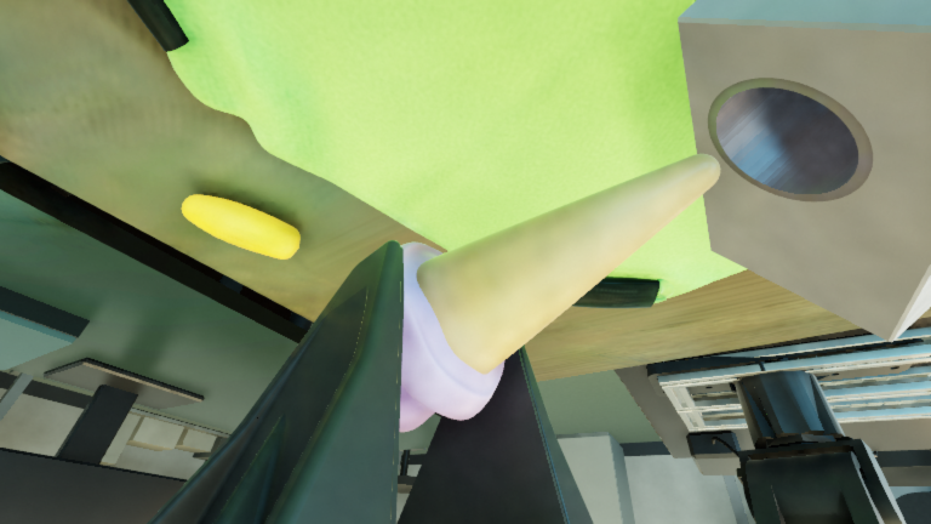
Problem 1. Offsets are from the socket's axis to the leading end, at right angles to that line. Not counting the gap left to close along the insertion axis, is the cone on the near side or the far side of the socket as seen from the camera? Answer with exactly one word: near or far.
near
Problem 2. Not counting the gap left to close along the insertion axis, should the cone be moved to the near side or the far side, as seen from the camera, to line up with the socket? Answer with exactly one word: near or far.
far
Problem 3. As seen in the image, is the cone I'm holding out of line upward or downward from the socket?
upward
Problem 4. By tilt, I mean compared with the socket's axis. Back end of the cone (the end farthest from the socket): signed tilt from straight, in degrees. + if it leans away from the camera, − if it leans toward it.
21°
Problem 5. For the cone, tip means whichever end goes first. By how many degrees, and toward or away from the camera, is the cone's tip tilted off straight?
21 degrees, toward the camera.
